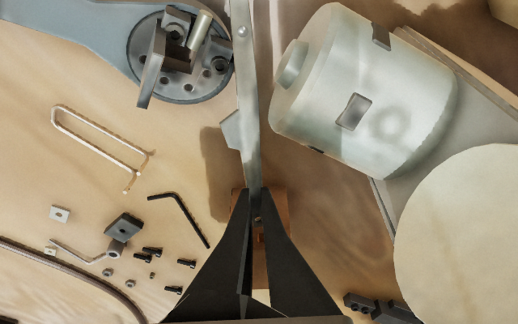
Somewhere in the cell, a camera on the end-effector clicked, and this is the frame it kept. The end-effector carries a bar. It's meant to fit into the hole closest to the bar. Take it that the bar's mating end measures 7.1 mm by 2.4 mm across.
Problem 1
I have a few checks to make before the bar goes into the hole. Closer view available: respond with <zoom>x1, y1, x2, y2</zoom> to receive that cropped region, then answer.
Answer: <zoom>210, 170, 310, 270</zoom>
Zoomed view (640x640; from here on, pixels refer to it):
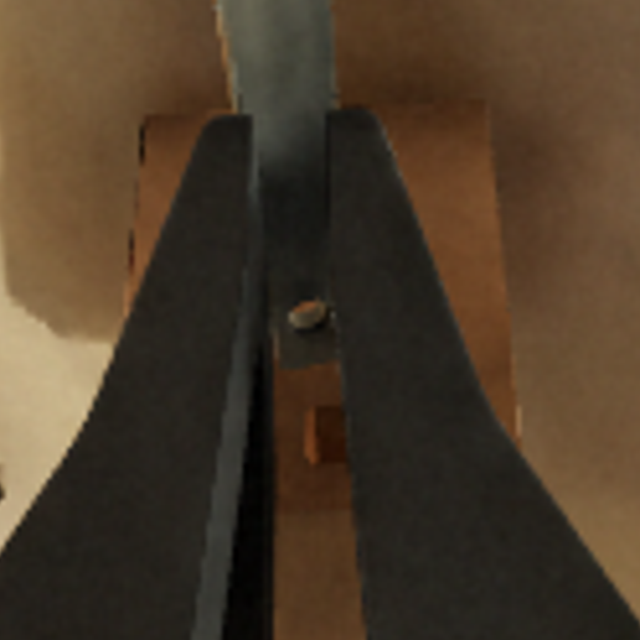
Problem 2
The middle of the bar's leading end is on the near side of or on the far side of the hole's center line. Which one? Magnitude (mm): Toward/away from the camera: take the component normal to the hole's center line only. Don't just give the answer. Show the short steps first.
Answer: Leading end at (314, 357), hole at (374, 432)
Gap along the axis ≈ 6.8 mm
Pushed straight in, it lands at (319, 421)
Its miss has a component of 15.2 px to the far side
Scale that way ≈ 9.79 px/mm
Offset = 15.2 / 9.79 = 1.6 mm
Answer: Far side, 1.6 mm
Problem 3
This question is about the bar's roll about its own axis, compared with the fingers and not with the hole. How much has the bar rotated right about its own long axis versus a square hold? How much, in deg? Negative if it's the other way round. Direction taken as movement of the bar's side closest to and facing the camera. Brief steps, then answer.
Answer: Across its leading end, its midline runs from (278, 366) to (350, 348)
Square in the fingers, that would run from (277, 359) to (352, 354)
So it's rolled about 14° right
Answer: 14
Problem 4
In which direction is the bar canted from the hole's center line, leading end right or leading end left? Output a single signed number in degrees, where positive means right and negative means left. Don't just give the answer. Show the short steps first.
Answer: Leading end at (314, 357)
30 mm back along its center line: (281, 35)
If it were straight, that would be at (290, 32)
The difference has a component of 9.3 px left
At about 14.89 px/mm, that's 9.3 / 14.89 = 0.6 mm
Its tail end leans asin(0.6 / 30) = 1° that way, so its leading end points right
Answer: 1
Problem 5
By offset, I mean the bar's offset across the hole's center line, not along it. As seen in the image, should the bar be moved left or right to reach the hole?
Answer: Right
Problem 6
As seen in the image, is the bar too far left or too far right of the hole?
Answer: Too far left
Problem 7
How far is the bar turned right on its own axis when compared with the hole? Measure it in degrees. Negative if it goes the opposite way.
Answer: 15
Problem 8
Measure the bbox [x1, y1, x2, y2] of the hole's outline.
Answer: [305, 401, 446, 464]
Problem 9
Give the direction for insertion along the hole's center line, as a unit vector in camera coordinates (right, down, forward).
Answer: [0.05, 0.82, 0.56]
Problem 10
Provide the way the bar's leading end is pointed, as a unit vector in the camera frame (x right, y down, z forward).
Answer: [0.07, 0.82, 0.57]
